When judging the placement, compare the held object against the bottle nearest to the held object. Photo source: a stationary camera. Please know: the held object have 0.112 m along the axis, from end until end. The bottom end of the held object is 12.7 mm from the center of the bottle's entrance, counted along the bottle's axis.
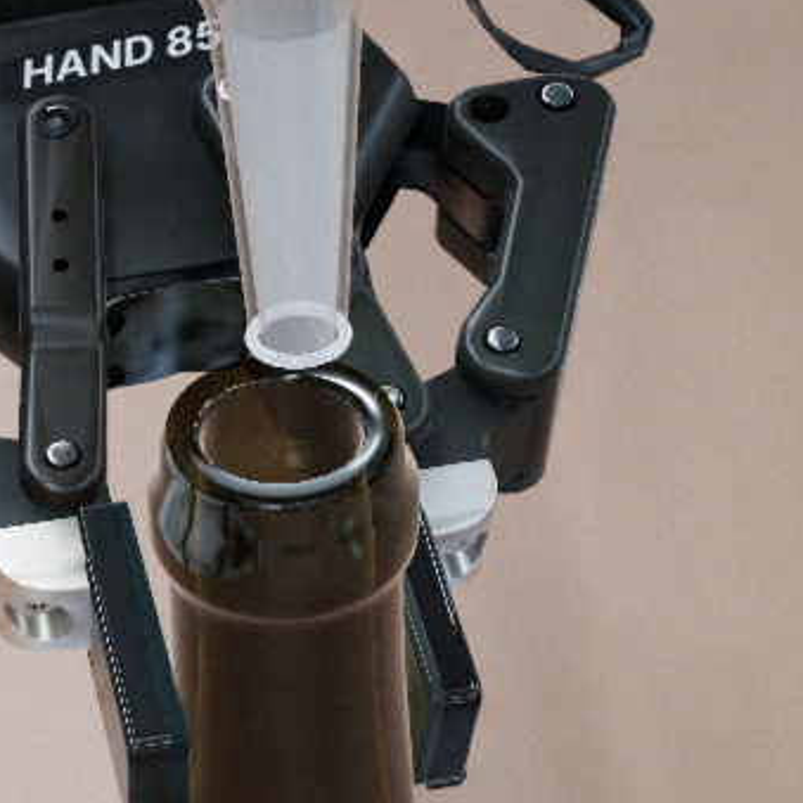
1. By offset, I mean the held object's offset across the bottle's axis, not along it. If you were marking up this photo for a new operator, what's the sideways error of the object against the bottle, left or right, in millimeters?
Right, 2.2 mm

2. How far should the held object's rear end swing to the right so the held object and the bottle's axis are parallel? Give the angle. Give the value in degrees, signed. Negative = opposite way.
+1

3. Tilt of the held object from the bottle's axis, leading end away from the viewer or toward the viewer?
Toward

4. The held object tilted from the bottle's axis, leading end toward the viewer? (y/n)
Yes
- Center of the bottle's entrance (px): (281,426)
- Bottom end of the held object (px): (298,340)
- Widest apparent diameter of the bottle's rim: 169 px
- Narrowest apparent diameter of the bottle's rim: 108 px
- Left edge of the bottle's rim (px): (196,428)
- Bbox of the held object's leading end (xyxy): [245, 310, 352, 371]
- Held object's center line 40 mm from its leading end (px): (285,31)
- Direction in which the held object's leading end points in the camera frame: [0.08, 0.75, 0.66]
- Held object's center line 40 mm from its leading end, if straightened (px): (295,43)
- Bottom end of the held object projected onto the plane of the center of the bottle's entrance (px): (299,425)
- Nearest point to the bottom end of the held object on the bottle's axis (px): (279,342)
